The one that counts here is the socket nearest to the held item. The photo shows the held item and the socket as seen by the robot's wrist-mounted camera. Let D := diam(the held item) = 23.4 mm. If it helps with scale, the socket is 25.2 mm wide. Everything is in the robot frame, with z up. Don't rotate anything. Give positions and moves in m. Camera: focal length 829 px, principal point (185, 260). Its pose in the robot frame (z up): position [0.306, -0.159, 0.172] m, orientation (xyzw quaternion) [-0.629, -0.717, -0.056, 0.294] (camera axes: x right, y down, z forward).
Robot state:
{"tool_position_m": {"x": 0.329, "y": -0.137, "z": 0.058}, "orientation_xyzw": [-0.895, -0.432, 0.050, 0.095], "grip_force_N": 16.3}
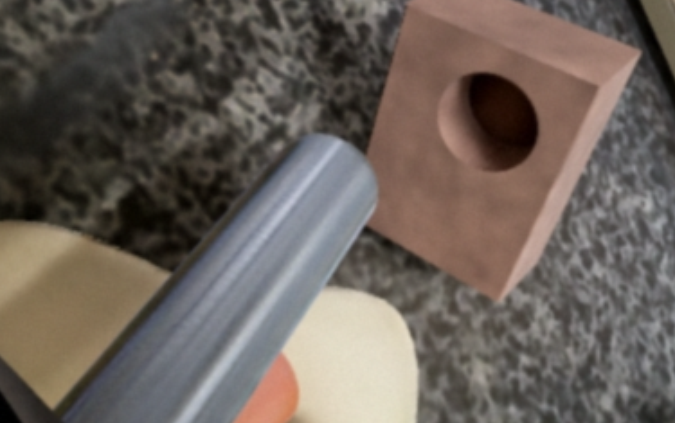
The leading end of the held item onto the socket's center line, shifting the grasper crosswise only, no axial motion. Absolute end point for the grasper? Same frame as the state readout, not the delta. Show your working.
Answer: Now at {"x": 0.329, "y": -0.137, "z": 0.058}
Move by {"x": 0.007, "y": 0.006, "z": 0.008}
x: 0.329 + 0.007 = 0.336
y: -0.137 + 0.006 = -0.131
z: 0.058 + 0.008 = 0.066
Answer: {"x": 0.336, "y": -0.131, "z": 0.066}
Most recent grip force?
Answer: 16.3 N
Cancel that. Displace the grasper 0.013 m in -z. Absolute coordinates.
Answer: {"x": 0.329, "y": -0.137, "z": 0.045}
